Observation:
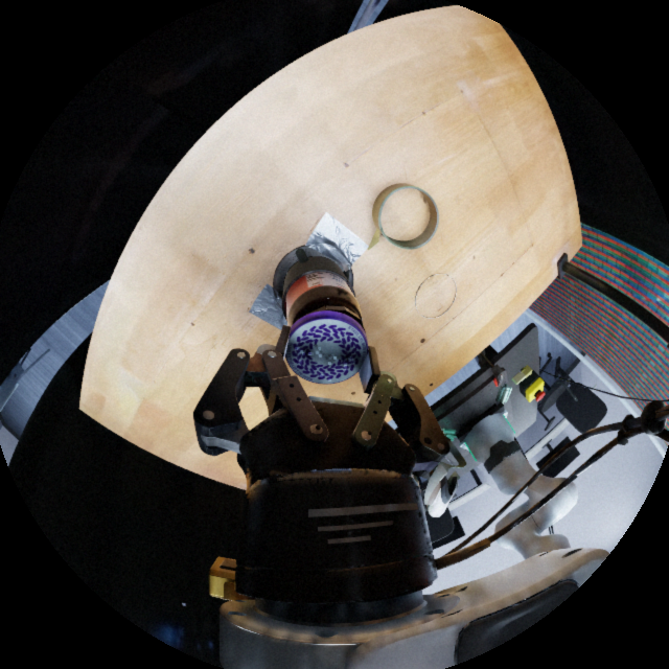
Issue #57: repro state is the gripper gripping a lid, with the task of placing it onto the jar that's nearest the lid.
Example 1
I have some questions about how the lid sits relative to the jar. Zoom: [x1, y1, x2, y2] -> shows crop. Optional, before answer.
[240, 280, 380, 420]
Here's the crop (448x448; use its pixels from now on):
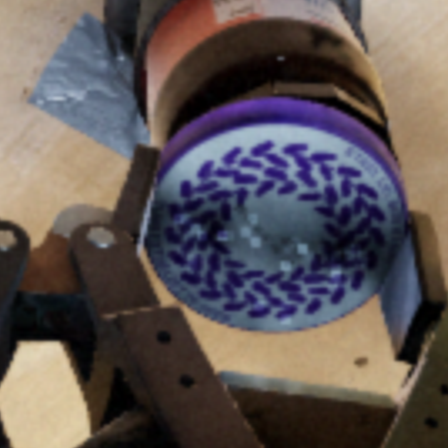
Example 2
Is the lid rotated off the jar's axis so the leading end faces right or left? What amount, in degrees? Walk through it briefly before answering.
Leading end at (274, 215)
10 mm back along its center line: (275, 240)
If it were straight, that would be at (281, 240)
The difference has a component of 5.6 px left
At about 4.16 px/mm, that's 5.6 / 4.16 = 1.3 mm
Its rear end leans asin(1.3 / 10) = 7° that way, so its leading end points right
=> 7 deg right
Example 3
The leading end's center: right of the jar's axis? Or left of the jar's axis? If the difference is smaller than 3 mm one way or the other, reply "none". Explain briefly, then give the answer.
Leading end at (274, 215), jar at (291, 195)
Gap along the axis ≈ 8.0 mm
Pushed straight on, it lands at (269, 197)
Its miss has a component of 21.1 px left
Scale that way ≈ 3.86 px/mm
Offset = 21.1 / 3.86 = 5.5 mm
=> left
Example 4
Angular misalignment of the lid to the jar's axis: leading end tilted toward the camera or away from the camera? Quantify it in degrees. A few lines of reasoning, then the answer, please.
Leading end at (274, 215)
10 mm back along its center line: (275, 240)
If it were straight, that would be at (281, 240)
The difference has a component of 1.4 px toward the camera
At about 3.23 px/mm, that's 1.4 / 3.23 = 0.4 mm
Its rear end leans asin(0.4 / 10) = 2° that way, so its leading end points away from the camera
=> 2 deg away
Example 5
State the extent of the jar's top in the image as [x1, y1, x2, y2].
[177, 94, 401, 281]
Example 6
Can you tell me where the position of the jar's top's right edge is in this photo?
(401, 163)
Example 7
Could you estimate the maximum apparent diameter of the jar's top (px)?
228
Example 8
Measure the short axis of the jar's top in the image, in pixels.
184
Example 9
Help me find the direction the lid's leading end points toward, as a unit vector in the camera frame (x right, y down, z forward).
[-0.05, -0.54, 0.84]
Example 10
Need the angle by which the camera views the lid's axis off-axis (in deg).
36
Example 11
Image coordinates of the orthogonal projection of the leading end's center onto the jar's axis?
(296, 213)
